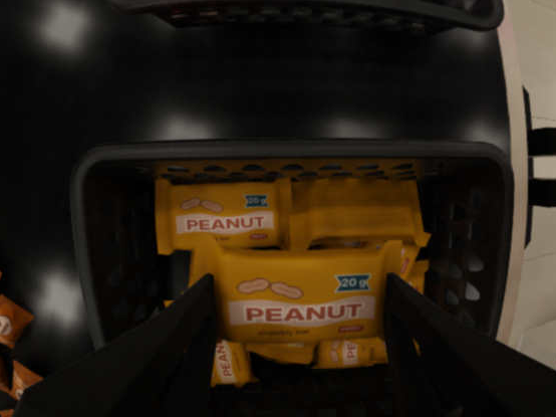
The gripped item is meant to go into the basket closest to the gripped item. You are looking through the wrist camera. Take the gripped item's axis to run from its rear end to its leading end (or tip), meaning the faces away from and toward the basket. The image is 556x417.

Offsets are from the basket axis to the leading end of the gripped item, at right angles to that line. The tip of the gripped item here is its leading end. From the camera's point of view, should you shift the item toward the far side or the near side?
The far side
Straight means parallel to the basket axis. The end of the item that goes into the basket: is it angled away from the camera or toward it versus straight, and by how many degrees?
Toward the camera, 2.5°
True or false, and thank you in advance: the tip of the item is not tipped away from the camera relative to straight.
True
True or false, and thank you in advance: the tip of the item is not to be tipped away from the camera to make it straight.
False
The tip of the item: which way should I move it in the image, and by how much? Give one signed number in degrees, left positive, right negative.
2.1°
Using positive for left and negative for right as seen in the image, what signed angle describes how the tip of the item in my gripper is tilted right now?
-2.1°
